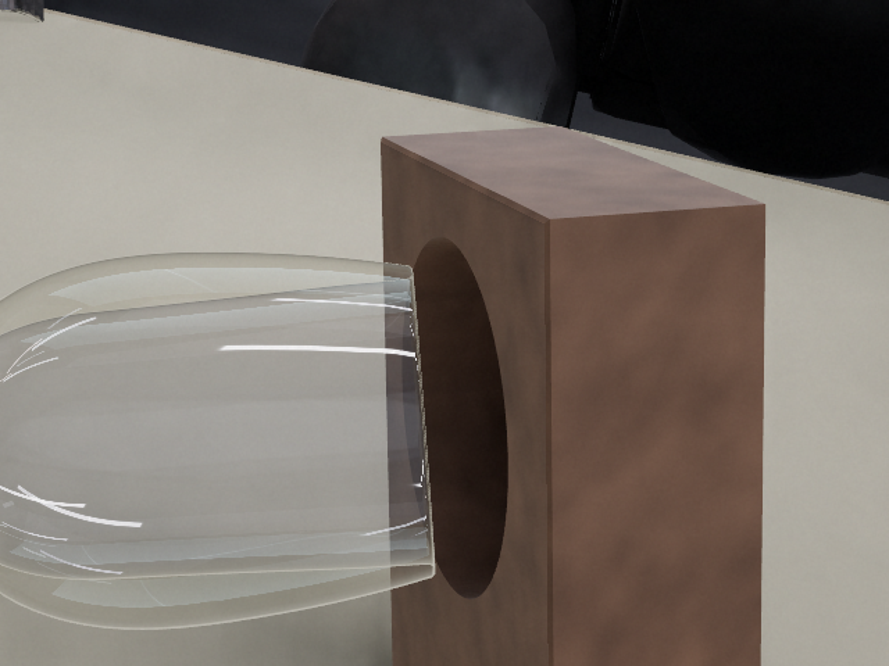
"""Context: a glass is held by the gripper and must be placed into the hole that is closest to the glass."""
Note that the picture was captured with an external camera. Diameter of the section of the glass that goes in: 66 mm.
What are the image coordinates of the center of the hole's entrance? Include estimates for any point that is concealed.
(451, 417)
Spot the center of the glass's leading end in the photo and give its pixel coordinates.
(424, 420)
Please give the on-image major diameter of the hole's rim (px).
363 px
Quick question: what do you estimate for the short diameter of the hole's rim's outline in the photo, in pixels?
101 px
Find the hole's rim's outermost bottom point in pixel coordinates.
(468, 598)
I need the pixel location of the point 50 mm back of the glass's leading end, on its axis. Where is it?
(155, 442)
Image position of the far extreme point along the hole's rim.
(404, 422)
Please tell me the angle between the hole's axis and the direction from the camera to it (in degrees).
74°
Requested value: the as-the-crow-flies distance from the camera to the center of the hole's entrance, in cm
47.8 cm
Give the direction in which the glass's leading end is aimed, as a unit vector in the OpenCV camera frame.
[1.00, -0.08, 0.02]
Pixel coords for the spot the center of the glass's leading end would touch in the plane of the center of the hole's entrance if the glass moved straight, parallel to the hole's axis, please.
(468, 416)
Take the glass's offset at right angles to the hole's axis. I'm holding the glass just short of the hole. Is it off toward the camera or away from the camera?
It's off toward the camera.
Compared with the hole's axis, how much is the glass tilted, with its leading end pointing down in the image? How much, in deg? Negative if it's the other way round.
1
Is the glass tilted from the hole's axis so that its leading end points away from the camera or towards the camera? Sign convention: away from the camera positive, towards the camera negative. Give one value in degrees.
-15
